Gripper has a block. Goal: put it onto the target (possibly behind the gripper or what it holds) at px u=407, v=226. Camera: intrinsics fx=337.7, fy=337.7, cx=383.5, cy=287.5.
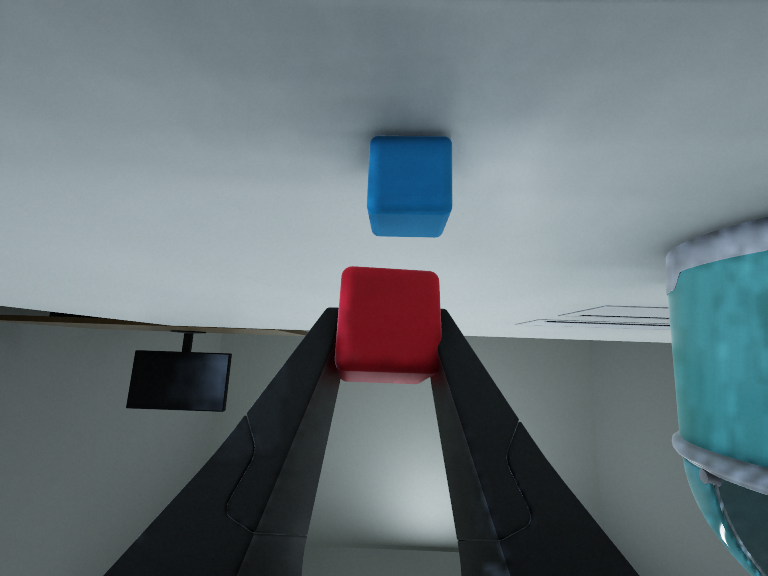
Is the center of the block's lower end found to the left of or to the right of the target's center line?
Left
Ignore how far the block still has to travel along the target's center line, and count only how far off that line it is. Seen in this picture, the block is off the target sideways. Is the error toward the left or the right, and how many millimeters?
Toward the left, 6.0 mm
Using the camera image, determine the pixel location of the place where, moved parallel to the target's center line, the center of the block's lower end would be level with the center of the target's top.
(389, 209)
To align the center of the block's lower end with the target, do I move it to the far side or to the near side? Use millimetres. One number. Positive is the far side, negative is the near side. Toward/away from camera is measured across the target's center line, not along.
+13.7
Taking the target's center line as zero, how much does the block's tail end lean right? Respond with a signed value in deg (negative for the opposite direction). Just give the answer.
+1
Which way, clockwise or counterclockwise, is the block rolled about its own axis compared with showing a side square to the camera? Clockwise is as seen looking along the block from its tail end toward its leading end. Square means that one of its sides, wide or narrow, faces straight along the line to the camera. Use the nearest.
Clockwise
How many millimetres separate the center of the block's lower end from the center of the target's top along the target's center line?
22.9 mm
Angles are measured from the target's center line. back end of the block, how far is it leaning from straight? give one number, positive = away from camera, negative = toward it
-12°
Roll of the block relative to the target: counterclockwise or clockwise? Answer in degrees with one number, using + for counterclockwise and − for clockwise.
-7
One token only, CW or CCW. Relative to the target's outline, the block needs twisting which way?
CCW
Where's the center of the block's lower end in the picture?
(387, 284)
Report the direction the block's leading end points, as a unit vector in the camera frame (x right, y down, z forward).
[0.03, -0.93, 0.38]
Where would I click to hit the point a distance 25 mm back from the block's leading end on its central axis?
(384, 374)
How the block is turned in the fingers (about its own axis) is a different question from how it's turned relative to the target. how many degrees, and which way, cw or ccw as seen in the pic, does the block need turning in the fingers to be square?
6° ccw
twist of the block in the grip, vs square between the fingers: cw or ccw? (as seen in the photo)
cw
